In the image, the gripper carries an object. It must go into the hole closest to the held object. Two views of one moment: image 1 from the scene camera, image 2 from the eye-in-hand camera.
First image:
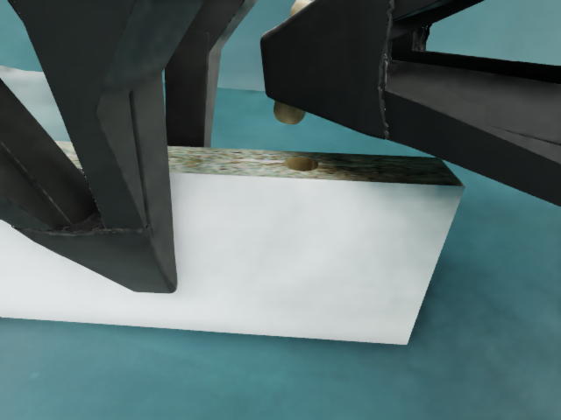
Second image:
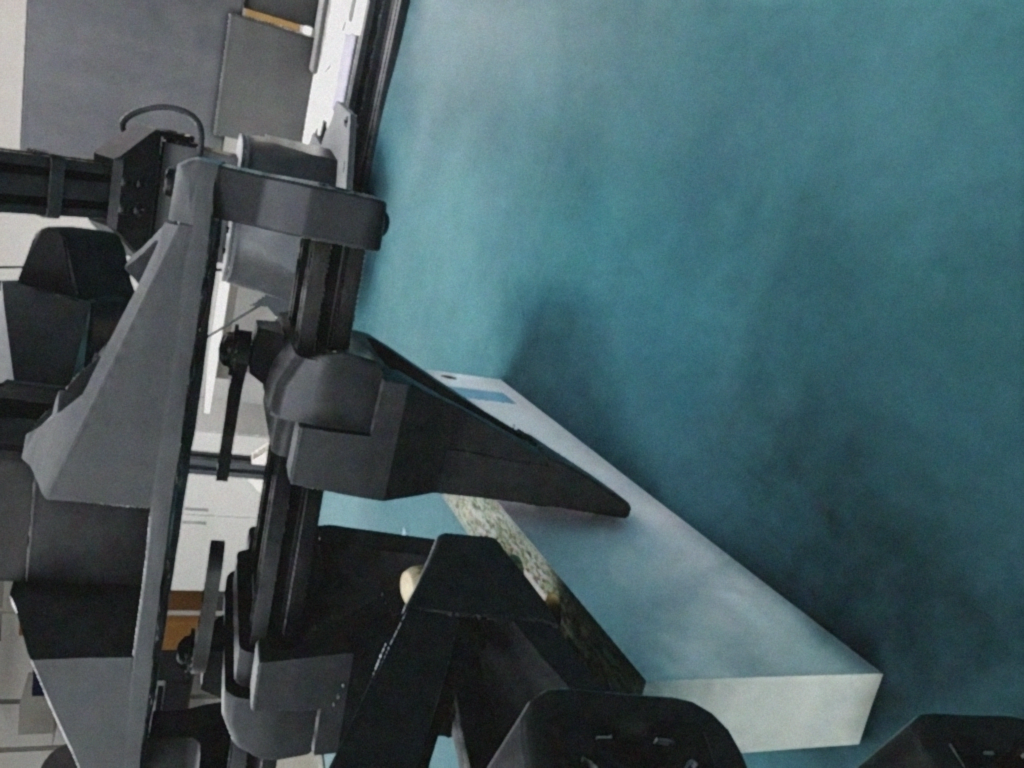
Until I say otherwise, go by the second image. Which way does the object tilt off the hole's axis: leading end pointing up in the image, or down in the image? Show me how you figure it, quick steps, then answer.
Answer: Leading end at (517, 569)
20 mm back along its center line: (428, 584)
If it were straight, that would be at (424, 566)
The difference has a component of 17.5 px down in the image
At about 5.31 px/mm, that's 17.5 / 5.31 = 3.3 mm
Its back end leans asin(3.3 / 20) = 9° that way, so its leading end points up in the image
=> Up

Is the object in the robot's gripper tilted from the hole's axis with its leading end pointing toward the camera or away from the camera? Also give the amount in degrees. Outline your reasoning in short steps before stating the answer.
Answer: If it were straight, the object would be seen about 66° from end-on
It's seen about 60° from end-on
Its back end leans 66 - 60 = 6° toward the camera, so its leading end points away from the camera
=> Away, 6°
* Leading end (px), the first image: (287, 119)
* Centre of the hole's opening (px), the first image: (301, 163)
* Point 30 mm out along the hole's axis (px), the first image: (309, 17)
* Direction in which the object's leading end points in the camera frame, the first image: [-0.18, 0.77, 0.61]
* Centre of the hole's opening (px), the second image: (552, 611)
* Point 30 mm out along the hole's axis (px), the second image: (413, 610)
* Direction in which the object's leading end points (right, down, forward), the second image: [0.86, -0.02, 0.51]
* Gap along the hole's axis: 8.2 mm
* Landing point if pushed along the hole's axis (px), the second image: (553, 571)
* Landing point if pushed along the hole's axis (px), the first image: (286, 151)

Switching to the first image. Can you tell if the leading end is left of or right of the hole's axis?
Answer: Left

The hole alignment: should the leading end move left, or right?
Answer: Right

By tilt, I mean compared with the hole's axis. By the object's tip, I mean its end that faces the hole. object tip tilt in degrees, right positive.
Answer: -10
